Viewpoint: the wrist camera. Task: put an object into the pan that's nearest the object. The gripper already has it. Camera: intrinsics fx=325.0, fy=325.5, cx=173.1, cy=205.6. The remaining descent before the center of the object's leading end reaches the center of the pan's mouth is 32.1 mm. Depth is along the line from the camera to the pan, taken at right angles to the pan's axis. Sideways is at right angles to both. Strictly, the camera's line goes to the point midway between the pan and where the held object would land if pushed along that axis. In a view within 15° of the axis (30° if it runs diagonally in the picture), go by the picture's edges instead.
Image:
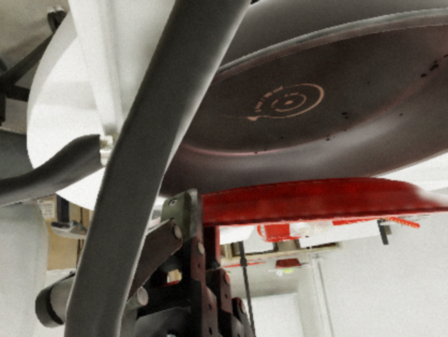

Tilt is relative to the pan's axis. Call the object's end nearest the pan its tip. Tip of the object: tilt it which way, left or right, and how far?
5° to the left

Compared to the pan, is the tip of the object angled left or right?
Right.

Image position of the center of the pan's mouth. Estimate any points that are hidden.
(297, 157)

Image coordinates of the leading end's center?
(283, 193)

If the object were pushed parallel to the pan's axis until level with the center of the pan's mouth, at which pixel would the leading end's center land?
(276, 156)

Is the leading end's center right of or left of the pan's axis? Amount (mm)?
16.4 mm left

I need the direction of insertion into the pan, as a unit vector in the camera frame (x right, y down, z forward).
[-0.10, -0.97, 0.23]

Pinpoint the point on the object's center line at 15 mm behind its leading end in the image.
(284, 211)

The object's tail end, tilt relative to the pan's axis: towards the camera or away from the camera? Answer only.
Away

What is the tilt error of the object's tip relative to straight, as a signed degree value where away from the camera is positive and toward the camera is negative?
-7°

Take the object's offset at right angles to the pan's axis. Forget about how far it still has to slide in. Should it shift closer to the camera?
No

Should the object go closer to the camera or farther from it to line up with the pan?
Farther
